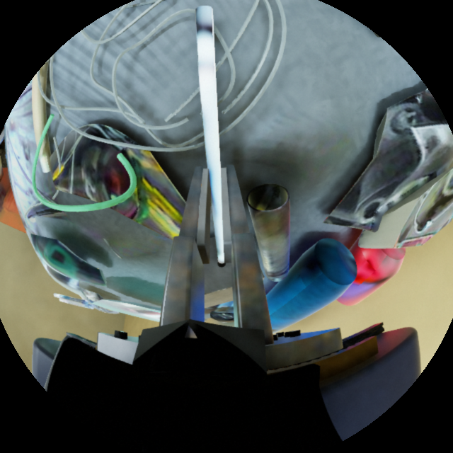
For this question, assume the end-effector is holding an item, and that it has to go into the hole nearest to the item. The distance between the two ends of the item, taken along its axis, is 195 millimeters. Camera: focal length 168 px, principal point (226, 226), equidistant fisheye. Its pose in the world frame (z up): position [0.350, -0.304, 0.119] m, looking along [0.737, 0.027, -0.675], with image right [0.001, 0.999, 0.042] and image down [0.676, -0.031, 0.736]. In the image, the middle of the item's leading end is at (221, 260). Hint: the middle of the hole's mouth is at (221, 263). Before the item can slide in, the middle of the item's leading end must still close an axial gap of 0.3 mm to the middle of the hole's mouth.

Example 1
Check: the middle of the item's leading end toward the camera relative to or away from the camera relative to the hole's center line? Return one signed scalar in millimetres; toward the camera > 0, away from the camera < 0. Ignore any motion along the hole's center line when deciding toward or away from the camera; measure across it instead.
-3
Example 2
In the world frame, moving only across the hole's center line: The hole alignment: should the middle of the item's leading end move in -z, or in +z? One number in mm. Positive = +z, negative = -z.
3
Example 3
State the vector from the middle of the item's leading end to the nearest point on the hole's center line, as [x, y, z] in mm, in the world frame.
[0.0, -0.5, 3.3]
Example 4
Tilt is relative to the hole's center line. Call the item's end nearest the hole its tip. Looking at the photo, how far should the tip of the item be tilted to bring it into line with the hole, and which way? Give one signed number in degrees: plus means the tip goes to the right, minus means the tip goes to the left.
-2°
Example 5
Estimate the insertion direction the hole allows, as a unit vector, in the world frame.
[1.00, 0.00, 0.00]
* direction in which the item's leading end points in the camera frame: [0.03, 0.68, 0.73]
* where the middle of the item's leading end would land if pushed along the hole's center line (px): (221, 260)
